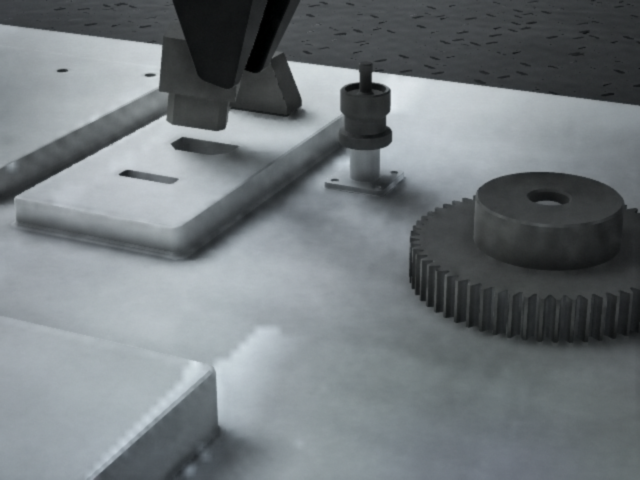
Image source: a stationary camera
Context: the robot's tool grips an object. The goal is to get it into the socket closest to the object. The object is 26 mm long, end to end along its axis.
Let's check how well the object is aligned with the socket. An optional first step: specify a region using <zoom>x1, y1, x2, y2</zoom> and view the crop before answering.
<zoom>110, 40, 280, 210</zoom>
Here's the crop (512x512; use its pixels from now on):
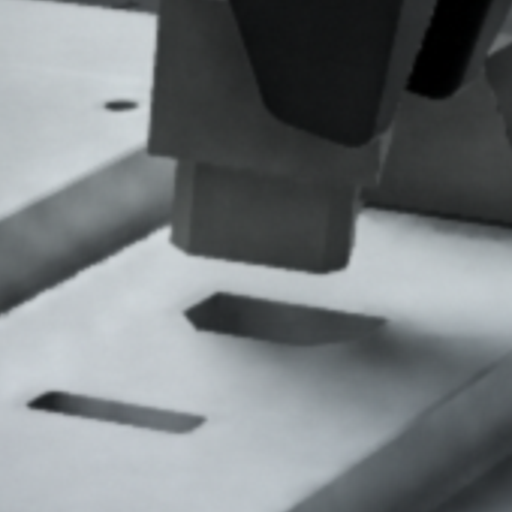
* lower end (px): [260, 247]
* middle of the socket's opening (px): [277, 320]
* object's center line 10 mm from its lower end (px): [270, 148]
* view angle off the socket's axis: 71°
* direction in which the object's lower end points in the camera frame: [-0.13, 0.87, 0.47]
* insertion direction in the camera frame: [0.00, 0.92, 0.40]
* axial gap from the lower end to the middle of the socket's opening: 7 mm
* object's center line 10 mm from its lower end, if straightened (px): [256, 144]
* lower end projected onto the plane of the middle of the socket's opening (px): [263, 316]
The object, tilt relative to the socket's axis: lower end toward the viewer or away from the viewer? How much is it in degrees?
6° away
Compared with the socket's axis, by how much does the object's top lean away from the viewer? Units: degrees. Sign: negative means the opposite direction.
-6
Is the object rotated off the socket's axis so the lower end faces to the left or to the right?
left
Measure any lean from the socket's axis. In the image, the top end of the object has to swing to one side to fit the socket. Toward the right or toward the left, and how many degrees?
Toward the left, 7°
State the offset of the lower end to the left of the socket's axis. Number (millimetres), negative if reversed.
1
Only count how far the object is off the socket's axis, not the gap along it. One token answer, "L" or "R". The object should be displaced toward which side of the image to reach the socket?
R
